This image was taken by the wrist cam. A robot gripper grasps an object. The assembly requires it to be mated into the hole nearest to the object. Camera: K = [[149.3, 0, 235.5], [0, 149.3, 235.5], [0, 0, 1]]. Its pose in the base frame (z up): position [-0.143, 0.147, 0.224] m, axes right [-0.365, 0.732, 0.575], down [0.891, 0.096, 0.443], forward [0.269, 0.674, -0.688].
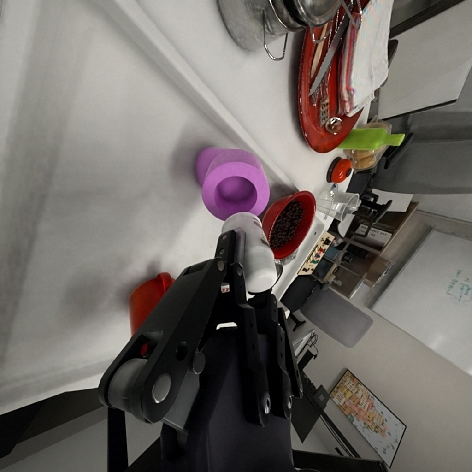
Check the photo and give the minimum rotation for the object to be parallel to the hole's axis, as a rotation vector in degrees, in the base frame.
[6, 11, 2]

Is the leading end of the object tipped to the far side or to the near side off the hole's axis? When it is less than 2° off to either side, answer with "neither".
Far side

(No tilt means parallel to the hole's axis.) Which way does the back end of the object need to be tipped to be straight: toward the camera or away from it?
The back end needs to be tipped away from the camera.

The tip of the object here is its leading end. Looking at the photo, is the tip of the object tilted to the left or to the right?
To the left.

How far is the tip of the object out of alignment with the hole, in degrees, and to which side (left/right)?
11 degrees, left

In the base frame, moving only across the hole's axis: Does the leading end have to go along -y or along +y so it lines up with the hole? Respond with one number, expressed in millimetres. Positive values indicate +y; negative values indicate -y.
-21.0

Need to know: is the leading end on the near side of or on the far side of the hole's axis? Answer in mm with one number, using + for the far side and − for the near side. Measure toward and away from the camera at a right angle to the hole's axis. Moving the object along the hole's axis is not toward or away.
29.5

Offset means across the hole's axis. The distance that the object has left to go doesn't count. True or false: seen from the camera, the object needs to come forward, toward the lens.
True

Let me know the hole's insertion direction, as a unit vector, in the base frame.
[-0.44, 0.42, -0.80]
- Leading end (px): (241, 229)
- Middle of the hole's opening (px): (235, 197)
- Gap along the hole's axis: 19.4 mm
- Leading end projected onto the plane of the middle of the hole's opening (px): (241, 219)
